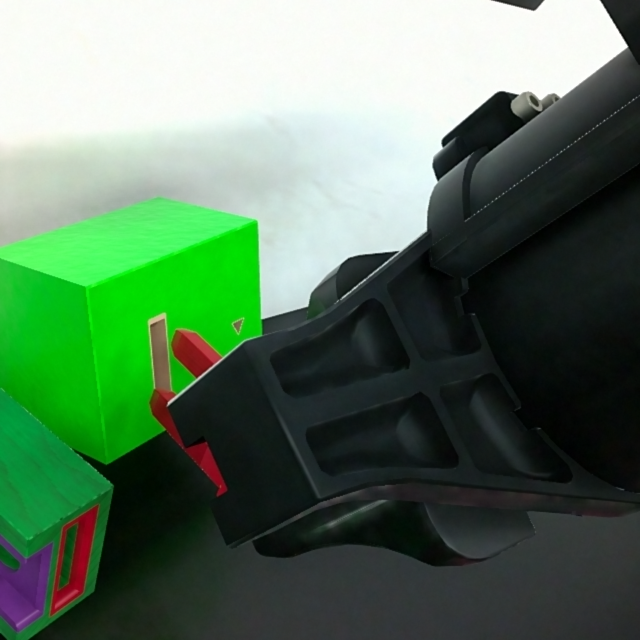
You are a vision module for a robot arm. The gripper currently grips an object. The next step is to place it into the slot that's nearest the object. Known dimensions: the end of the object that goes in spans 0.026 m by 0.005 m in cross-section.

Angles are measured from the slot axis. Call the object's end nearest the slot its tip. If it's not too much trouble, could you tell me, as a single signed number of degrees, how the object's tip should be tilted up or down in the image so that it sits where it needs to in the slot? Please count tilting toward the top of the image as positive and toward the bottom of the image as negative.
-19°
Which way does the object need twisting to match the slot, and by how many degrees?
Counterclockwise, 14°
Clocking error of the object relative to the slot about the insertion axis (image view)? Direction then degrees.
CW 14 deg
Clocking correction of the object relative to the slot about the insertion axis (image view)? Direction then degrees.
CCW 14 deg
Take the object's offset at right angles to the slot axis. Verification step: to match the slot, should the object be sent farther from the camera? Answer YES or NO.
YES
